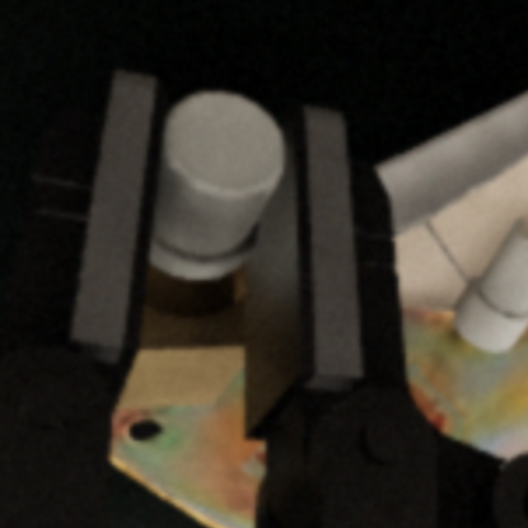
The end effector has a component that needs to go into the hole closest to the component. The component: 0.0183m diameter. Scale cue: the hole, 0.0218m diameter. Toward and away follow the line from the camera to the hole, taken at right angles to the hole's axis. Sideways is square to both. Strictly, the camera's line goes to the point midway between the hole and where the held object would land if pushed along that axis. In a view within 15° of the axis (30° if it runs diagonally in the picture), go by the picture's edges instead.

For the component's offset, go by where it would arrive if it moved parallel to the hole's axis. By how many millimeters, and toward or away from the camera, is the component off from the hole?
3 mm toward the camera.

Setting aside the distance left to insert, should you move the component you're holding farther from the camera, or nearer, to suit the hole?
Farther

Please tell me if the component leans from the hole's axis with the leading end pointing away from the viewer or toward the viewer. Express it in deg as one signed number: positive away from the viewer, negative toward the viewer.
+2
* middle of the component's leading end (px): (191, 219)
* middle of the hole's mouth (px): (182, 250)
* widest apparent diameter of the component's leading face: 138 px
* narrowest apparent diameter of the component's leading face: 116 px
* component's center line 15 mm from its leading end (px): (217, 158)
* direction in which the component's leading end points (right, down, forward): [-0.23, 0.57, 0.79]
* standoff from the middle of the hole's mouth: 13 mm
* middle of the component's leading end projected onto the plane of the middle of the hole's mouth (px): (170, 263)
